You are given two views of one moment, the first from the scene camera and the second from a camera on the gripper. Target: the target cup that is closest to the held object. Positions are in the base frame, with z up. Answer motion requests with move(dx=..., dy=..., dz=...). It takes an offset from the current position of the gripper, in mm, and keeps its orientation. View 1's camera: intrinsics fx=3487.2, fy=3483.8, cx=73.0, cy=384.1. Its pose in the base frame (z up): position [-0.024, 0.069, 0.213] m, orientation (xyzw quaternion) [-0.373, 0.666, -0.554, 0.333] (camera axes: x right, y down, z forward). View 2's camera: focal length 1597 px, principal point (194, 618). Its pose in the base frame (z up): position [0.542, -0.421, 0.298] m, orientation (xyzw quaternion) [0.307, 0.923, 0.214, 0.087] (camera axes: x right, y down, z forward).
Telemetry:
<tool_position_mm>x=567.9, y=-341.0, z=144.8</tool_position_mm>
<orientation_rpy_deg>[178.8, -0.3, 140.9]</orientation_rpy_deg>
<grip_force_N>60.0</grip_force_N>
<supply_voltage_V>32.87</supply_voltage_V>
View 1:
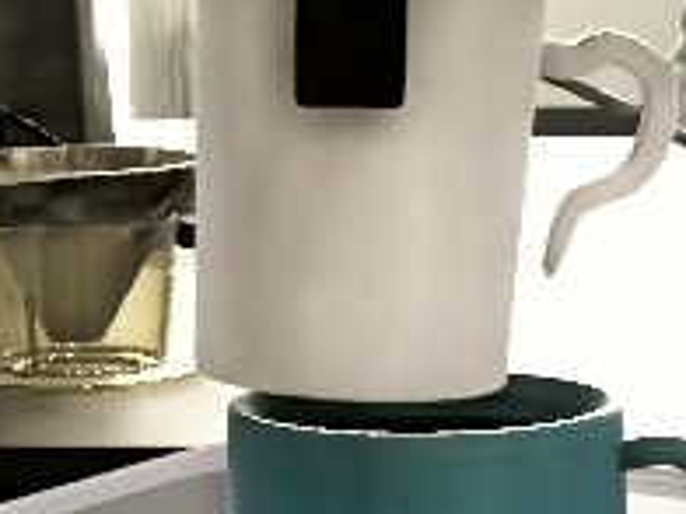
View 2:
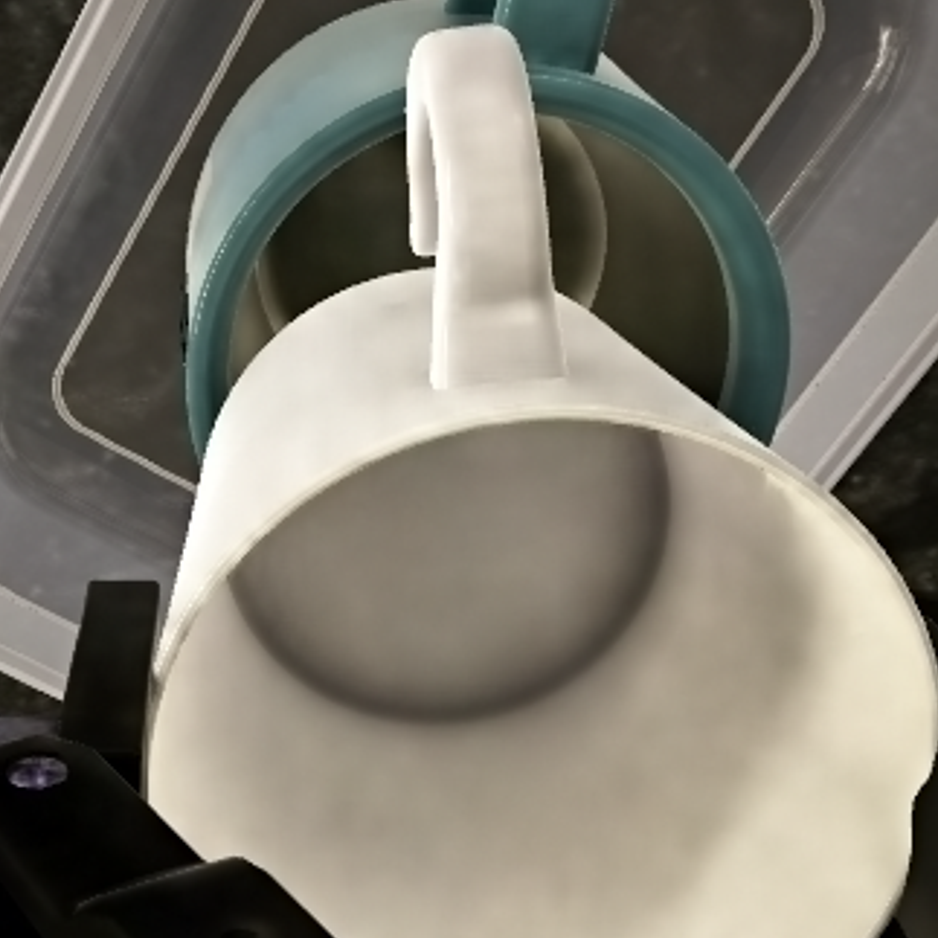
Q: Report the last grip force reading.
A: 60.0 N

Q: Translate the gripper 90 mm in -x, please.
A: move(dx=-90.0, dy=0.0, dz=0.0)
